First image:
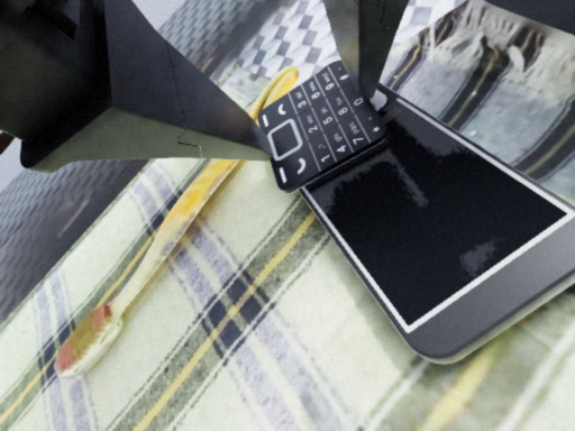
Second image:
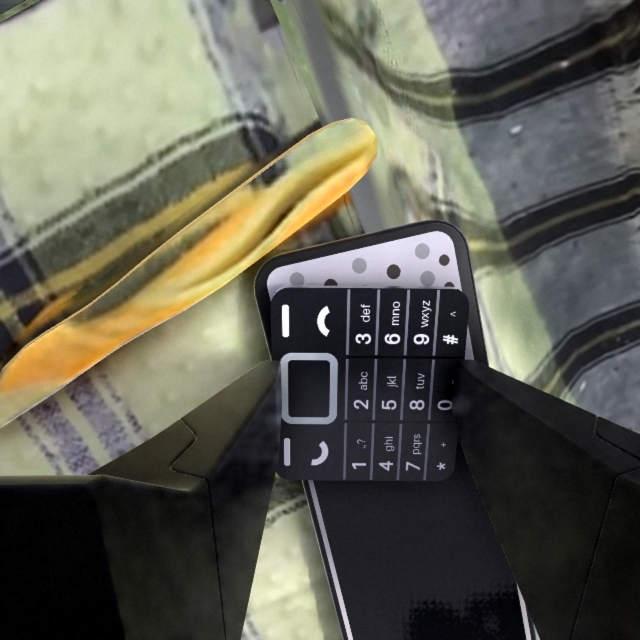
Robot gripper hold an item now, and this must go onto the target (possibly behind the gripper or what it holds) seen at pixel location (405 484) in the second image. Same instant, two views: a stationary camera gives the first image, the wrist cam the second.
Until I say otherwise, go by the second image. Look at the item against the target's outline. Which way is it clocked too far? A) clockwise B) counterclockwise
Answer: A
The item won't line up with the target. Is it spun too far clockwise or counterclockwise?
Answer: It's spun 14° too far clockwise.
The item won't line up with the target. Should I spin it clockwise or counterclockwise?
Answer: Spin it 14° counterclockwise.
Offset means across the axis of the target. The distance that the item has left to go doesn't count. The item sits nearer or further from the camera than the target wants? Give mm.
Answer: Nearer, 28 mm.
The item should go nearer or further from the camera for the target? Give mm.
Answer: Further, 28 mm.
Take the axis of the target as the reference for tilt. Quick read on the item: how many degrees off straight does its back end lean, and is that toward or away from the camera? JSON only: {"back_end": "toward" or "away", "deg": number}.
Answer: {"back_end": "away", "deg": 5}
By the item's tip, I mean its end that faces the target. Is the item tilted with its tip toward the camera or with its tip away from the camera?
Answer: It's tilted 5° with its tip toward the camera.
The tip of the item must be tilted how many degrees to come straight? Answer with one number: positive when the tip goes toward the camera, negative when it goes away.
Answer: -5°
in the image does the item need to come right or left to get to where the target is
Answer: right
